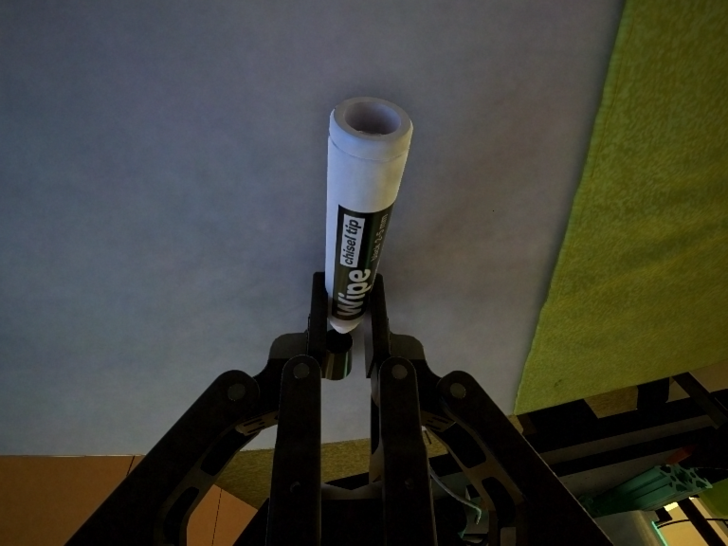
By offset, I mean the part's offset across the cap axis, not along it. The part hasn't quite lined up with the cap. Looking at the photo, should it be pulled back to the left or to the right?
It should be pulled back to the left.
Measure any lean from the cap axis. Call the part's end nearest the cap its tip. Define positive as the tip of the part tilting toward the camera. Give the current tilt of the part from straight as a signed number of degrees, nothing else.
-17
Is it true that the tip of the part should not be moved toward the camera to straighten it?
No
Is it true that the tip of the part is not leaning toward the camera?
Yes
